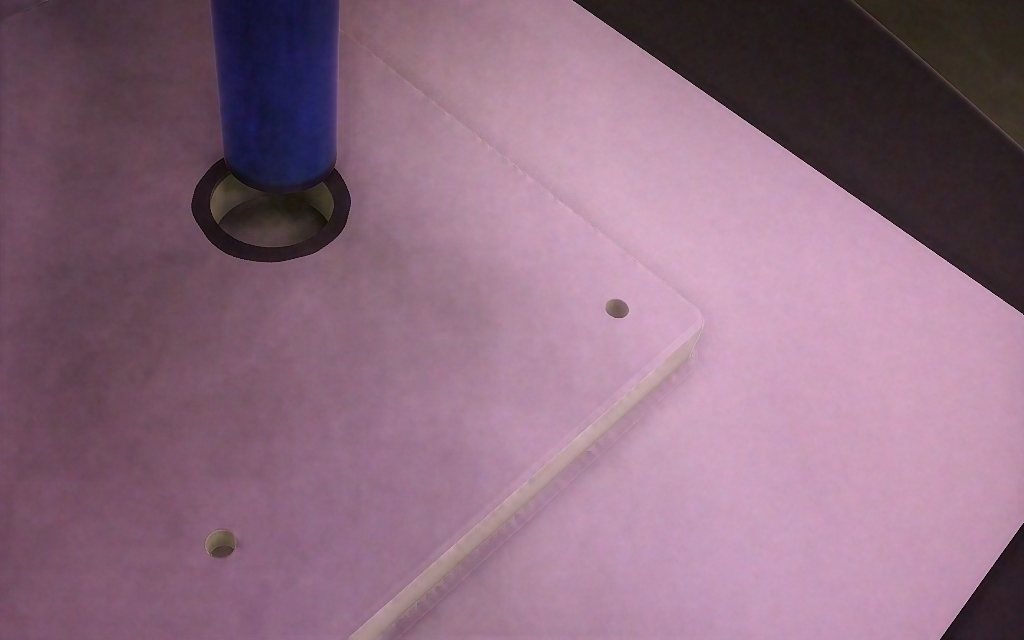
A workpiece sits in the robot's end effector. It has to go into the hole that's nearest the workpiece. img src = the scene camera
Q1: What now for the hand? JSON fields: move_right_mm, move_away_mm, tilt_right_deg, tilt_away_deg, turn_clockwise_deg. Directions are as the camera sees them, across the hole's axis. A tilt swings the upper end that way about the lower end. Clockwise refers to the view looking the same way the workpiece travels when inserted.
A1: {"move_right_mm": -1.4, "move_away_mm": -8.8, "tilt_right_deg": 0, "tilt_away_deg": 0, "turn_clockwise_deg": 0}
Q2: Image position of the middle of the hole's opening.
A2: (272, 201)
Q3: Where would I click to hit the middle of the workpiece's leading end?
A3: (280, 155)
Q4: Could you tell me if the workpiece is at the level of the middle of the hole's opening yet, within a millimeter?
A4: Yes
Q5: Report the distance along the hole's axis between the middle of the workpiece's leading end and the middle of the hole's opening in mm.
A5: 0.2 mm
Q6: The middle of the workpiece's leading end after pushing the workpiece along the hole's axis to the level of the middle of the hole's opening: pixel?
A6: (280, 156)
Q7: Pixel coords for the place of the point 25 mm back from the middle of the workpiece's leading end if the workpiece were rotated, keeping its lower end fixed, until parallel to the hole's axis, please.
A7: (276, 15)
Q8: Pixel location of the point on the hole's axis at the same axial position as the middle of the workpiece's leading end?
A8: (272, 200)
